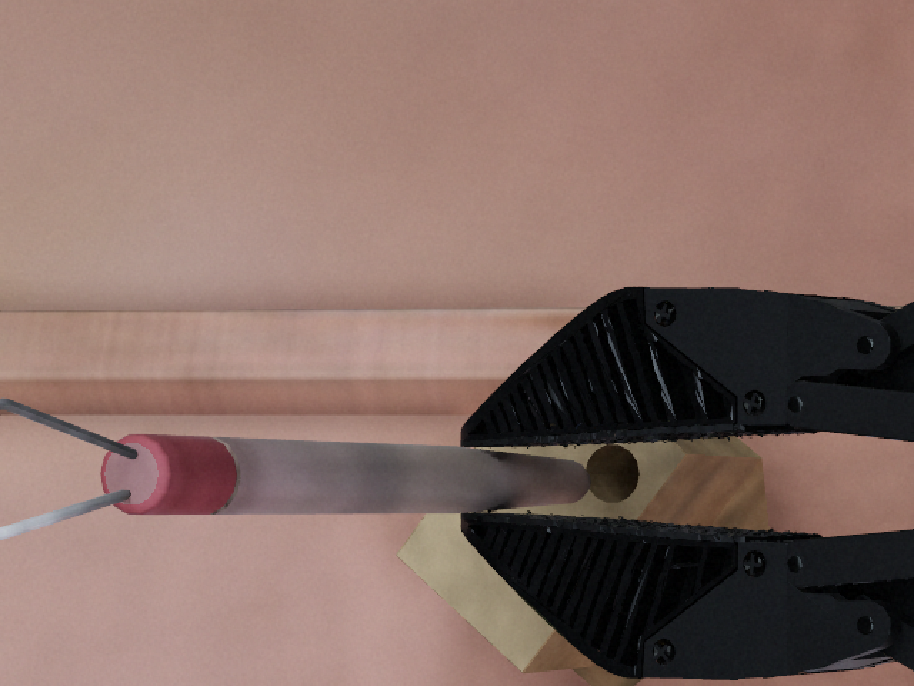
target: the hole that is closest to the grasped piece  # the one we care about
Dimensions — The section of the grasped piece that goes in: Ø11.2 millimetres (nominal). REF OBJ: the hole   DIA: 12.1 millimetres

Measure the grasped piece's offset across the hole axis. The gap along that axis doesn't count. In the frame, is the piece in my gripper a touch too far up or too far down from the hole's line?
down
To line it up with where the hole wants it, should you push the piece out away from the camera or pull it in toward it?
Pull in
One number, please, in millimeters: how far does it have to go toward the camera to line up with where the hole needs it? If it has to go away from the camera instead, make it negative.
+1.8 mm
